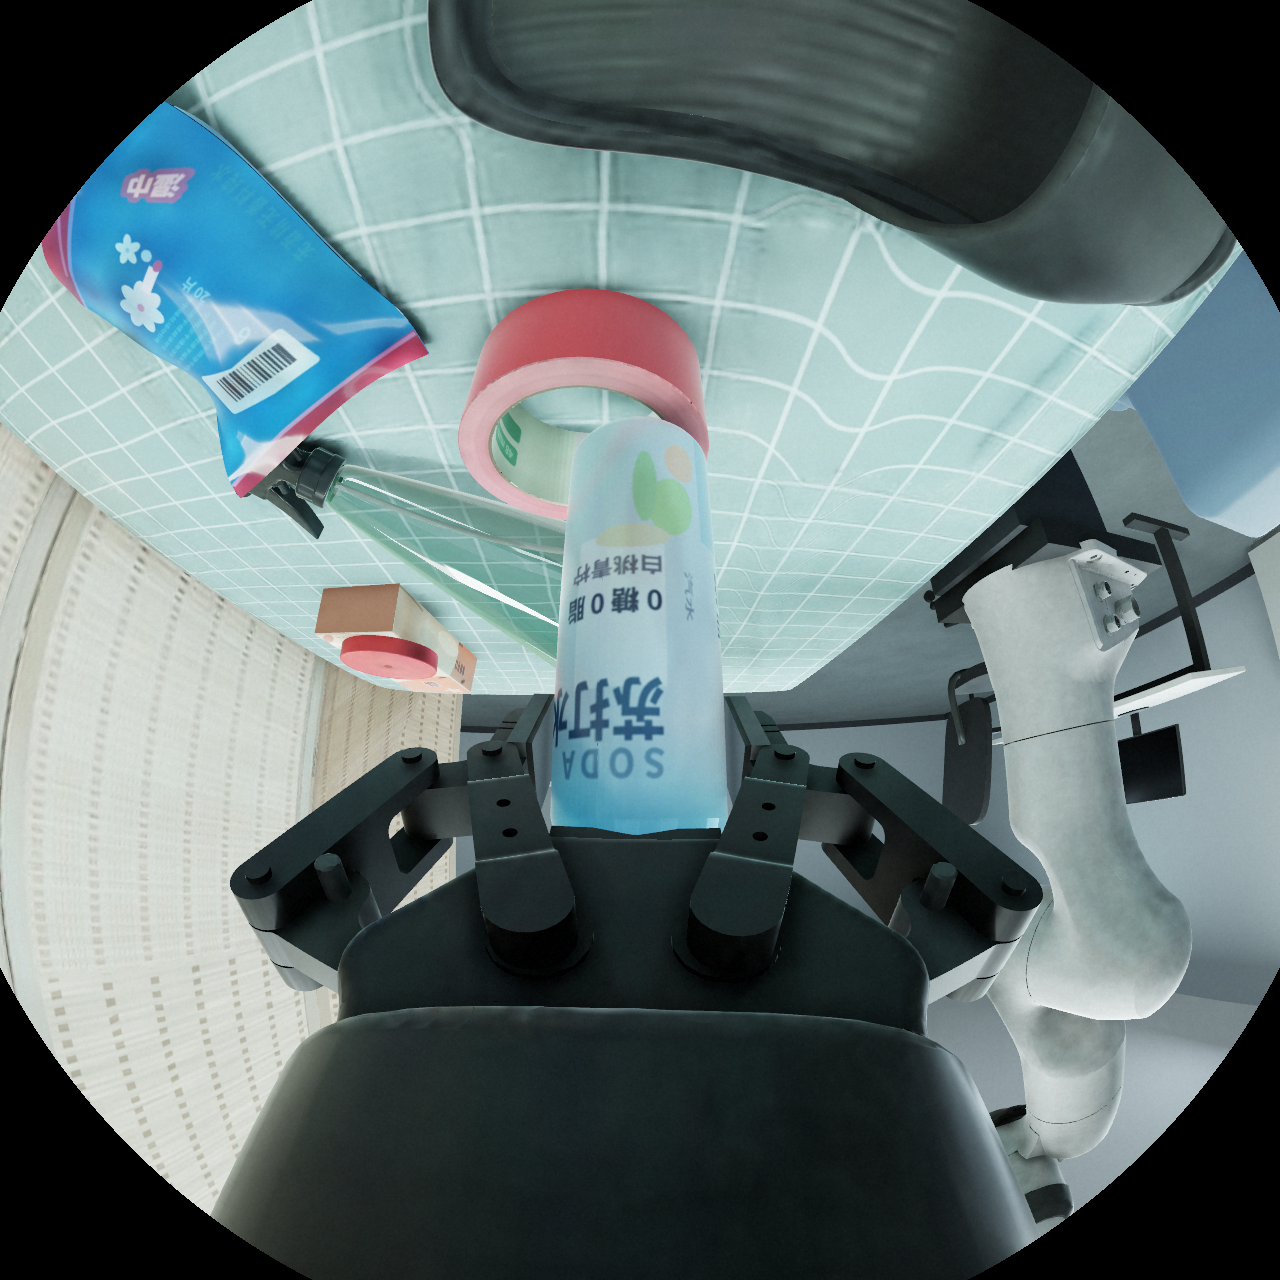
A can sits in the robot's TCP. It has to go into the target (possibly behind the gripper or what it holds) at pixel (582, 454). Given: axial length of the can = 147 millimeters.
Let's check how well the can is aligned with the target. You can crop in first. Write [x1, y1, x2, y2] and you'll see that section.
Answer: [300, 340, 980, 1020]
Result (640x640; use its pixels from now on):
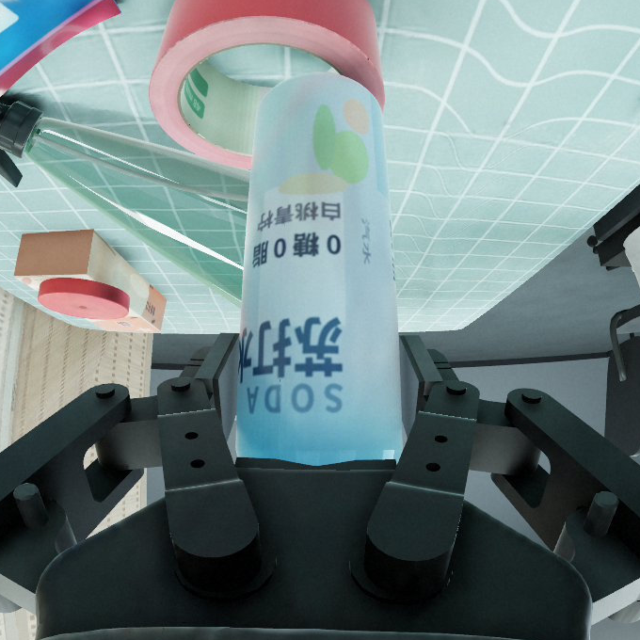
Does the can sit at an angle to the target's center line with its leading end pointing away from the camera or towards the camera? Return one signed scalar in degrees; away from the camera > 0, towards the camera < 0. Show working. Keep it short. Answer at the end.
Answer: If it were straight, the can would be seen about 49° from end-on
It's seen about 48° from end-on
Its tail end leans 49 - 48 = 1° towards the camera, so its leading end points away from the camera
Answer: 1
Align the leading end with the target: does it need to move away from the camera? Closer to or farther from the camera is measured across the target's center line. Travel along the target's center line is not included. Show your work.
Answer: Leading end at [319, 106], target at [265, 108]
Gap along the axis ≈ 2.5 mm
Pushed straight in, it lands at [319, 102]
Its miss has a component of 7.2 px towards the camera
Scale that way ≈ 1.51 px/mm
Offset = 7.2 / 1.51 = 4.8 mm
Answer: Yes
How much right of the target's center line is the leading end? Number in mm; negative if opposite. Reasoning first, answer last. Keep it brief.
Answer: Leading end at [319, 106], target at [265, 108]
Gap along the axis ≈ 2.5 mm
Pushed straight in, it lands at [319, 102]
Its miss has a component of 53.2 px right
Scale that way ≈ 2.37 px/mm
Offset = 53.2 / 2.37 = 22.4 mm
Answer: 22.4
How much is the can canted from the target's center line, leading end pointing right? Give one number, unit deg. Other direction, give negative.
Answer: 1
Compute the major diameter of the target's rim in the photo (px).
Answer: 172
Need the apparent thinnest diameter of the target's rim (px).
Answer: 111
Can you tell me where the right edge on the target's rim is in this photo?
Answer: [352, 111]
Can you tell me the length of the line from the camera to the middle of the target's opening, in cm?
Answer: 20.4 cm
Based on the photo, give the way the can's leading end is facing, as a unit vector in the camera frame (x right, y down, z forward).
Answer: [0.00, -0.94, 0.35]
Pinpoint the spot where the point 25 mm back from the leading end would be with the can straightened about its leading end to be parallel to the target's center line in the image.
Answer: [319, 155]
